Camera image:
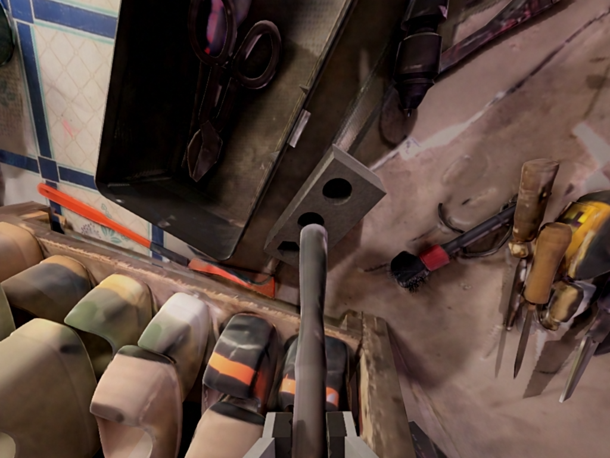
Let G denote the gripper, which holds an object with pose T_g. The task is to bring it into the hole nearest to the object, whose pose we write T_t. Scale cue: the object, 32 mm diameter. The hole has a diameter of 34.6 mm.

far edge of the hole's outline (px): (310, 234)
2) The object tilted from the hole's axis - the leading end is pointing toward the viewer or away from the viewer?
toward
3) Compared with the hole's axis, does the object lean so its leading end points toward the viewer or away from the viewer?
toward
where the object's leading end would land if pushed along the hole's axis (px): (314, 223)
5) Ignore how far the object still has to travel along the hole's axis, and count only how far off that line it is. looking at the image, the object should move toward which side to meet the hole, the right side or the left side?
the left side
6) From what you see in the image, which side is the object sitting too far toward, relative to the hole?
The right
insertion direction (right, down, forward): [0.05, -0.60, 0.80]
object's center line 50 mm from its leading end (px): (313, 260)
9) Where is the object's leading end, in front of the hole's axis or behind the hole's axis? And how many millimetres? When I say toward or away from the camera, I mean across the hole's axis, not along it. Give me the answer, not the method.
in front, 0.2 mm
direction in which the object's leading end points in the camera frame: [0.04, -0.65, 0.76]
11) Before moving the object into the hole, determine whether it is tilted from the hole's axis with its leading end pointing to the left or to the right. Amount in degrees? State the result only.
0°
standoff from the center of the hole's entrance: 13.1 mm
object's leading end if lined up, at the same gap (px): (310, 229)
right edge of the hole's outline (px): (324, 224)
